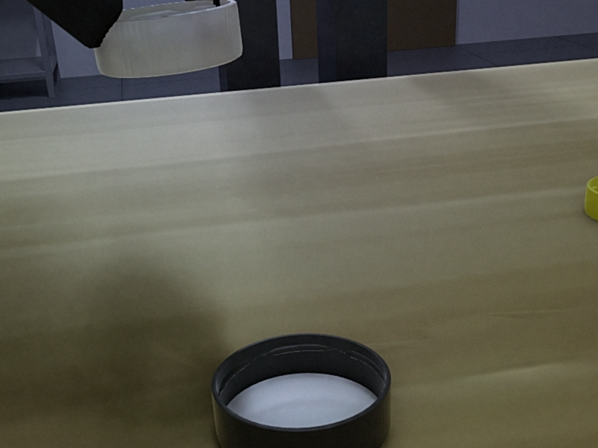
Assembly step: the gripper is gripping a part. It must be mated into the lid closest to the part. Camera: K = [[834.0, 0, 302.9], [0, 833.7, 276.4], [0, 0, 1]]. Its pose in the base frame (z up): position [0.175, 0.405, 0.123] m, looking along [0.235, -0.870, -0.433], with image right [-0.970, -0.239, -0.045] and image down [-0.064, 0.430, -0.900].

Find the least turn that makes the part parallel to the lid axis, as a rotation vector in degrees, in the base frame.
[-1, -4, 0]
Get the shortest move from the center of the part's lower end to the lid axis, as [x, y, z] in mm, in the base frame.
[-24.5, 0.4, 0.0]
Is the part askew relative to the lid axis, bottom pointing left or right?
Right
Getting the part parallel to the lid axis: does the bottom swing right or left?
Left
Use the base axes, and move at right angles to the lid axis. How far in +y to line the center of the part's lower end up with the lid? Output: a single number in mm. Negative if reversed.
0
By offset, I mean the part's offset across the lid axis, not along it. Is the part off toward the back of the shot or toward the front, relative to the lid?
Toward the back
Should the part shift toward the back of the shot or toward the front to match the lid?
Toward the front
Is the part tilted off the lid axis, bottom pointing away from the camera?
No
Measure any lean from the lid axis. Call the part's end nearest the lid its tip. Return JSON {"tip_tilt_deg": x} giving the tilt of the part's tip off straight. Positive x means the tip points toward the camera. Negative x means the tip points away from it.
{"tip_tilt_deg": 3}
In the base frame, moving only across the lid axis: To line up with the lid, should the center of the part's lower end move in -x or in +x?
-x
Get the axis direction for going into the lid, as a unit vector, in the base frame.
[0.00, 0.00, -1.00]
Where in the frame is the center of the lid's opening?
(301, 377)
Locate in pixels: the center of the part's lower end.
(171, 64)
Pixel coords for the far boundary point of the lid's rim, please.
(293, 335)
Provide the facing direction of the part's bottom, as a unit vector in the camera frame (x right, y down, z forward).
[0.10, 0.91, 0.40]
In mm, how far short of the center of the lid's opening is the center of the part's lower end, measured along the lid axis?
74 mm
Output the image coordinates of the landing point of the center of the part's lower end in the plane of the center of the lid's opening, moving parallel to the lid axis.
(205, 367)
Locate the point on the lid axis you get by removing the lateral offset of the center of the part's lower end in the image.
(283, 64)
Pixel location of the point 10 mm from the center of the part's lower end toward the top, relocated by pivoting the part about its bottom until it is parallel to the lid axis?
(166, 14)
